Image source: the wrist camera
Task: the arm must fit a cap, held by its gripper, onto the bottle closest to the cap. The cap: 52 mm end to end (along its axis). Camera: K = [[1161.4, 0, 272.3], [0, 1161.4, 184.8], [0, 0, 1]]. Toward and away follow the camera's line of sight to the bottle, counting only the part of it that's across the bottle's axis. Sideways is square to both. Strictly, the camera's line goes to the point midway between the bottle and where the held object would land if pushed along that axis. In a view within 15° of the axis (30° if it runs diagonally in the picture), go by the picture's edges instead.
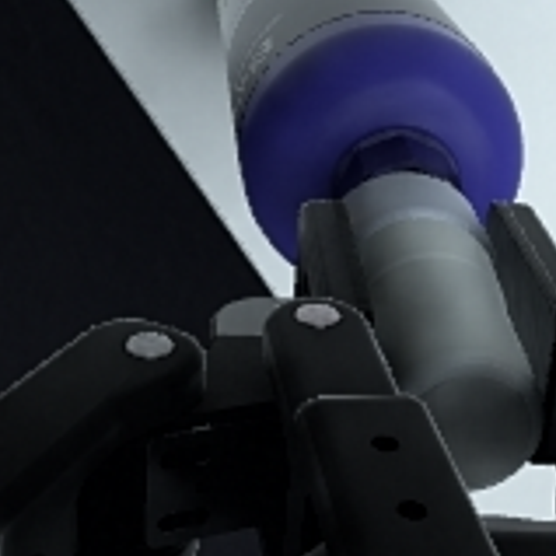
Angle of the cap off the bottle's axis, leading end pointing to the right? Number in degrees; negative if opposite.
1
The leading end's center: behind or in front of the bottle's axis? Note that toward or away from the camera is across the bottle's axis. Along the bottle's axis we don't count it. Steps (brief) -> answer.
Leading end at (400, 246), bottle at (407, 217)
Gap along the axis ≈ 0.8 mm
Pushed straight on, it lands at (399, 243)
Its miss has a component of 21.3 px away from the viewer
Scale that way ≈ 5.76 px/mm
Offset = 21.3 / 5.76 = 3.7 mm
=> behind
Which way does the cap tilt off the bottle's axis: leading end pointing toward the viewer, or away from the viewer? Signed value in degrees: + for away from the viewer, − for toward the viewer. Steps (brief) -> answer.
Leading end at (400, 246)
50 mm back along its center line: (464, 425)
If it were straight, that would be at (476, 430)
The difference has a component of 8.7 px toward the viewer
At about 7.16 px/mm, that's 8.7 / 7.16 = 1.2 mm
Its back end leans asin(1.2 / 50) = 1° that way, so its leading end points away from the viewer
=> 1
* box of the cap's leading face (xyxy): [320, 171, 480, 317]
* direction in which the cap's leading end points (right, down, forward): [-0.05, -0.37, 0.93]
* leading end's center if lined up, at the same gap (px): (408, 219)
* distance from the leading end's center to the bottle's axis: 4.7 mm
